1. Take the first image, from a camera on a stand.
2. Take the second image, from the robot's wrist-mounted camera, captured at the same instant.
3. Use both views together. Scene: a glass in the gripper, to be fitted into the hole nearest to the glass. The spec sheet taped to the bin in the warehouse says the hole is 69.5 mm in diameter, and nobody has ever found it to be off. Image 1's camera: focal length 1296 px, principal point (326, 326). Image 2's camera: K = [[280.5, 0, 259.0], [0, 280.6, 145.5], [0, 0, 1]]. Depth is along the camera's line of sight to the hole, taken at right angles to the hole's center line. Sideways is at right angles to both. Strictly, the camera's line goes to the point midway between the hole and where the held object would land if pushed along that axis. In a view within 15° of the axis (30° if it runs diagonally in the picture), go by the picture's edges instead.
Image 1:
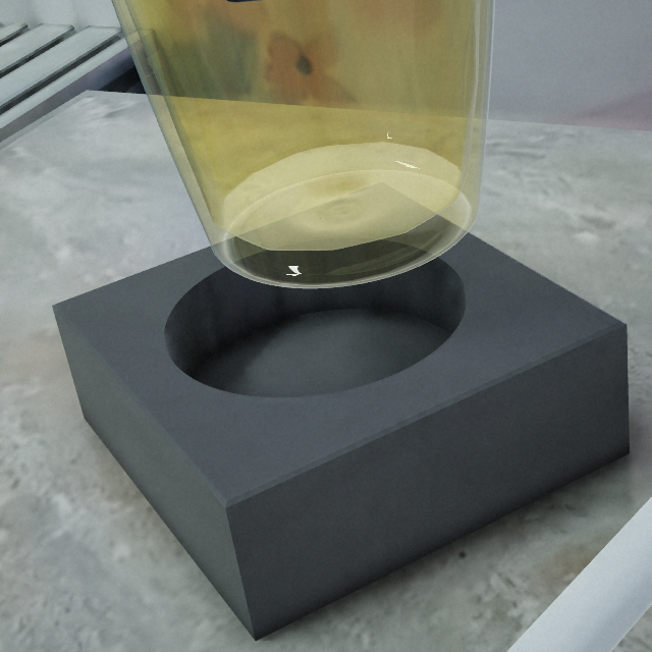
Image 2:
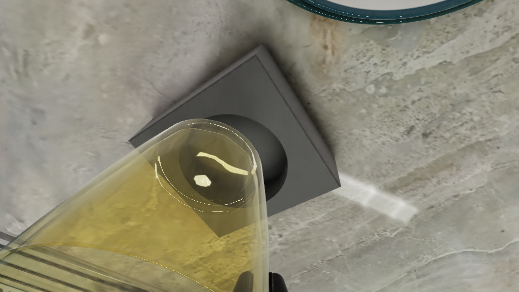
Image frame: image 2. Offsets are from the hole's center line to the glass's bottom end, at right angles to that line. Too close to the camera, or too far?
Too close.
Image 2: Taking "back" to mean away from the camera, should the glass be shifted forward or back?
back
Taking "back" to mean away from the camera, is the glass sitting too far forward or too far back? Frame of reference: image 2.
too far forward
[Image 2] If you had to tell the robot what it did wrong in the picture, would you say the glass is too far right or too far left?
I'd say it's too far left.
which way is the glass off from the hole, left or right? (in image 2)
left
